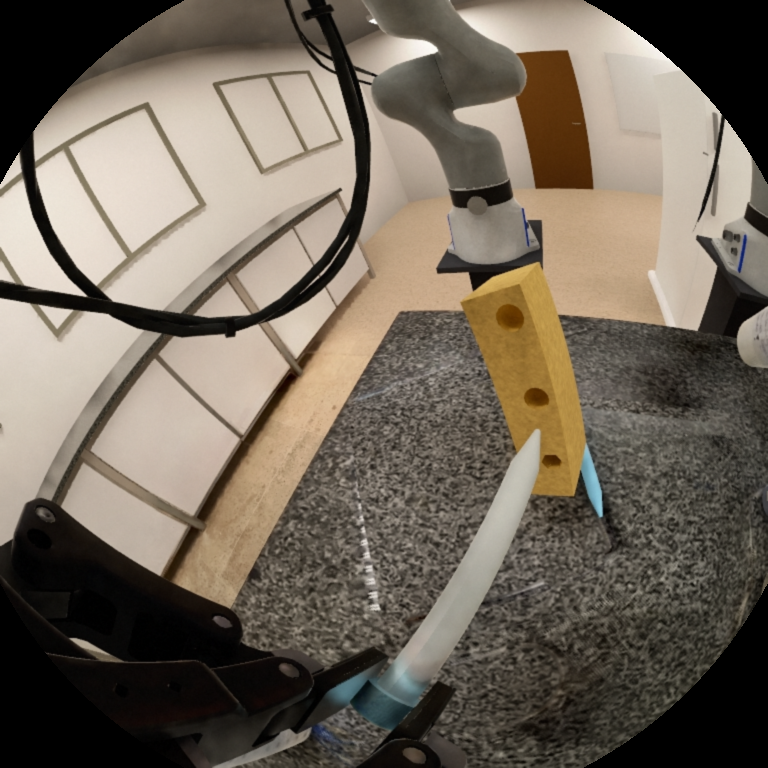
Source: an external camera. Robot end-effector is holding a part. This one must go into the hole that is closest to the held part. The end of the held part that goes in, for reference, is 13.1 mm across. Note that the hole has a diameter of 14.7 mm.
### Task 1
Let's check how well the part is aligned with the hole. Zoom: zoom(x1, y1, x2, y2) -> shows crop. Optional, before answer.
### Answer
zoom(450, 370, 620, 540)
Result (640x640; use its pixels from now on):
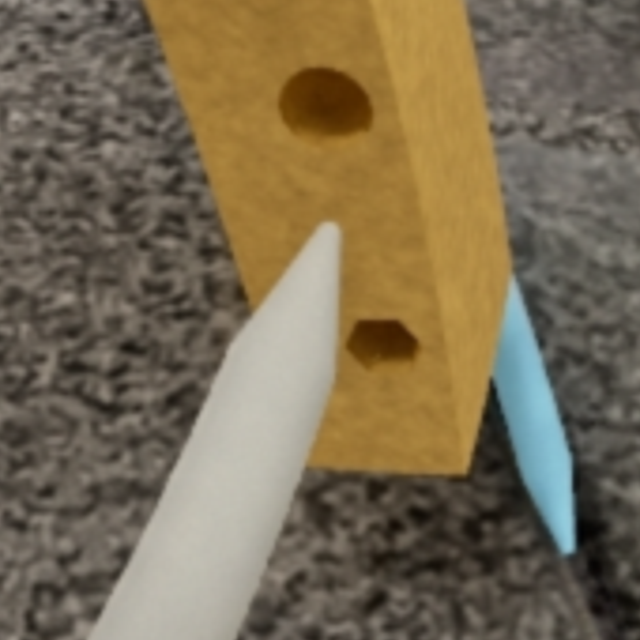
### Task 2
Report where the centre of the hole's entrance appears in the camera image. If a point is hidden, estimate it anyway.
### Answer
[325, 109]
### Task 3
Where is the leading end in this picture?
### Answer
[329, 230]
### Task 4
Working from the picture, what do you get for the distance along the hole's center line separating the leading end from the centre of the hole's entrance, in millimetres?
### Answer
29.4 mm
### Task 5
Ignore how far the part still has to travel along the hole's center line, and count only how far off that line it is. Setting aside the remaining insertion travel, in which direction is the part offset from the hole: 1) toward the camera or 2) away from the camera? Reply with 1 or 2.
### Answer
1
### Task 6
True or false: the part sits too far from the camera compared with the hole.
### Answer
False
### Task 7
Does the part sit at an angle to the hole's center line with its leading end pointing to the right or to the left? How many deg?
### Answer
left, 2°
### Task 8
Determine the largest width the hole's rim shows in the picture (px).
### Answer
96 px
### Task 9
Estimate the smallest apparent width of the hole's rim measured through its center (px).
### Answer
79 px
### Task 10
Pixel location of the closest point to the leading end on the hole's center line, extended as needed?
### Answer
[272, 236]
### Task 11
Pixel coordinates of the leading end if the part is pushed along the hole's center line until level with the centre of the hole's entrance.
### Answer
[375, 101]
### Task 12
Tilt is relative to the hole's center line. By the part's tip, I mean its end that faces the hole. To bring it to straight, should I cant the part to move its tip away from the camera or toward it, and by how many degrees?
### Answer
Tip away from the camera, 6°
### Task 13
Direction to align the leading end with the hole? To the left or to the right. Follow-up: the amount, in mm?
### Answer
left, 6.7 mm
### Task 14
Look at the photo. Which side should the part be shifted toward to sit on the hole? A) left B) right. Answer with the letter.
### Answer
A
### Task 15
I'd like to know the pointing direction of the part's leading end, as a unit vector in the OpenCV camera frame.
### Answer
[0.56, -0.61, 0.56]
